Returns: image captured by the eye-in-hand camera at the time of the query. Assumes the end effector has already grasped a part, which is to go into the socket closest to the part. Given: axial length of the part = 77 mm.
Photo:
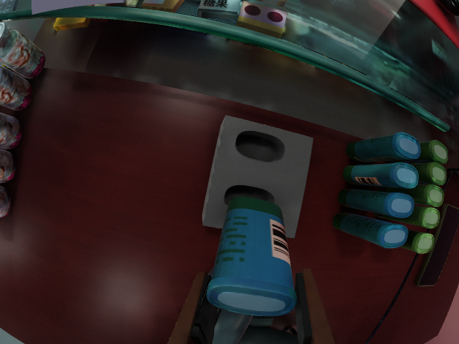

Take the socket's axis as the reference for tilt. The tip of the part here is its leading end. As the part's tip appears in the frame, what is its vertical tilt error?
Tip tilted up

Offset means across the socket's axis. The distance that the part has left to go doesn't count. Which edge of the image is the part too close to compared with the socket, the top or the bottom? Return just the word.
bottom

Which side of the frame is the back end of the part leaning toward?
Left

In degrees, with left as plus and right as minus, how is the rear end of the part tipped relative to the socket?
+14°

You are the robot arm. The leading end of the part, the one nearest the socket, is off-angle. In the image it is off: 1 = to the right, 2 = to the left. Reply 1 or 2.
1
